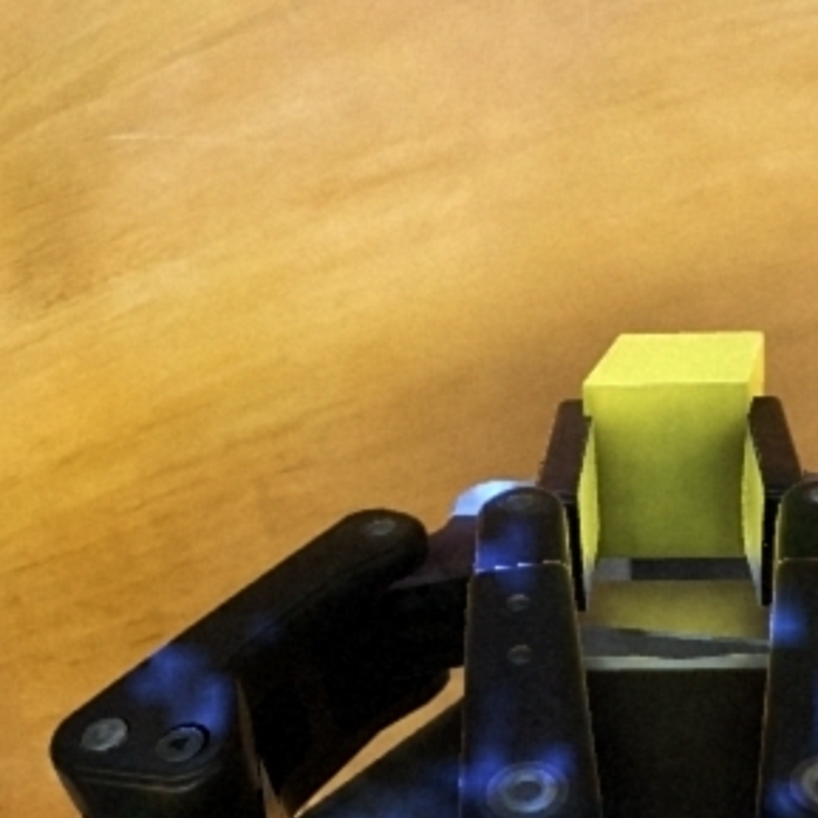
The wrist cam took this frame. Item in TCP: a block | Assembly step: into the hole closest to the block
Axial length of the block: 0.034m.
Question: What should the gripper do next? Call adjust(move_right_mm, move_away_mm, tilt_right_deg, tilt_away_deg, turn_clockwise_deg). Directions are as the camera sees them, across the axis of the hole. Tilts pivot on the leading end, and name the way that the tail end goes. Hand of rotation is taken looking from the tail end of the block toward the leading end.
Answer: adjust(0.3, 0.0, 0, 0, 0)

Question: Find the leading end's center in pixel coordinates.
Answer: (682, 522)

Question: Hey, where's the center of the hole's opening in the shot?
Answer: (684, 539)

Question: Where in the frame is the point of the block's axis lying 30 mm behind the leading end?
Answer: (679, 375)

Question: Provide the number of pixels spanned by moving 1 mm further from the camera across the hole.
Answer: 2.5

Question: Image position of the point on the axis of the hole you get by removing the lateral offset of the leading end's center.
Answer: (684, 522)

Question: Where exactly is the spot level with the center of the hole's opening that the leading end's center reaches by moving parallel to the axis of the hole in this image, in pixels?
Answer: (682, 539)
